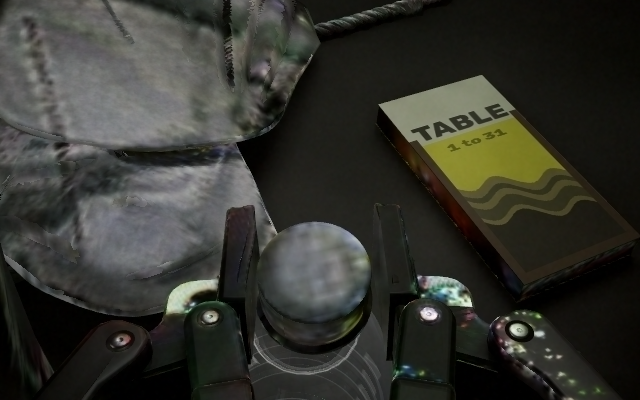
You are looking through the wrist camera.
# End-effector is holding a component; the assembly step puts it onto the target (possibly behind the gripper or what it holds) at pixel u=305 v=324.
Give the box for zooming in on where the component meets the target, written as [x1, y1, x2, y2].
[190, 120, 470, 400]
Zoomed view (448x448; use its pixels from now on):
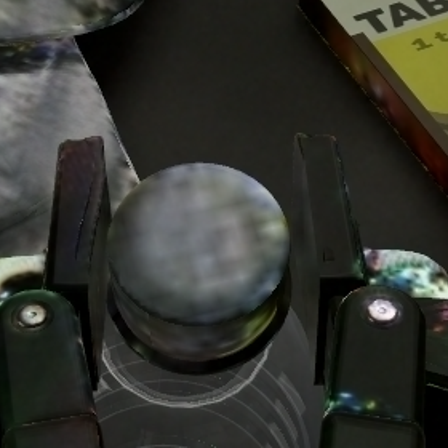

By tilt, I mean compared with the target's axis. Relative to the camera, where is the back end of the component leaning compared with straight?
Toward the camera

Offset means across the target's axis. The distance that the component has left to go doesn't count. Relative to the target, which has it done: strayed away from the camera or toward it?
toward

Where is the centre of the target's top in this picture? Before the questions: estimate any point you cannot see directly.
[184, 327]

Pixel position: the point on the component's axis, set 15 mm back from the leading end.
[197, 248]

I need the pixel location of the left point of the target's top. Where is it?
[84, 319]

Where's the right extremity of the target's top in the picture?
[283, 335]

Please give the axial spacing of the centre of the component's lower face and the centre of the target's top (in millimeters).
18.0 mm

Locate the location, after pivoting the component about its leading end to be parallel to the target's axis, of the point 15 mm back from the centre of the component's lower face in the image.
[203, 235]

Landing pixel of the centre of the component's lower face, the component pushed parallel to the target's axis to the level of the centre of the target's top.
[193, 343]
